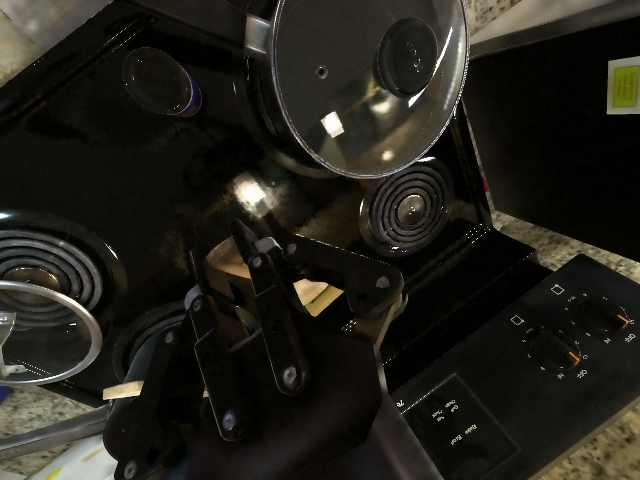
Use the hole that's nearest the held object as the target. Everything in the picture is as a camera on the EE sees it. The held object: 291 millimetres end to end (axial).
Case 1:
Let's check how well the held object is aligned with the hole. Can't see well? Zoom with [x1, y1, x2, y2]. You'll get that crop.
[250, 230, 350, 330]
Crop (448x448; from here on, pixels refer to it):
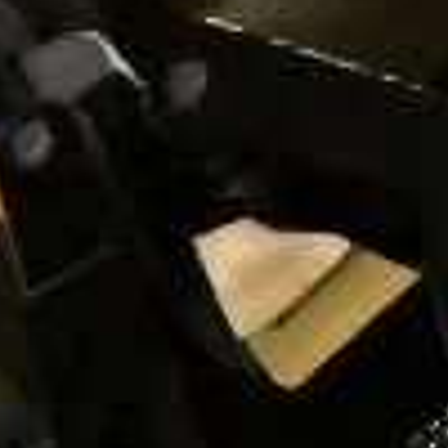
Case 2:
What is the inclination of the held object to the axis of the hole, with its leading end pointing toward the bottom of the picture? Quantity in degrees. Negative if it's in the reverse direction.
-8.7
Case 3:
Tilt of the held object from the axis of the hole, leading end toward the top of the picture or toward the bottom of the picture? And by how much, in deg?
8.7° up
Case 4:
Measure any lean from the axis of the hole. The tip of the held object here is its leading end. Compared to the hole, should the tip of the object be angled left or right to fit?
Right.
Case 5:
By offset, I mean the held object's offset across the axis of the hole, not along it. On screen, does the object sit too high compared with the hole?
No
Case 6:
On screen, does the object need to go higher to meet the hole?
Yes
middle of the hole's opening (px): (316, 276)
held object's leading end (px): (303, 285)
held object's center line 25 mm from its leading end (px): (288, 278)
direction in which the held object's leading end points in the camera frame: [0.20, 0.29, 0.94]
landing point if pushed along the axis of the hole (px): (309, 290)
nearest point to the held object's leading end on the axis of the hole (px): (310, 271)
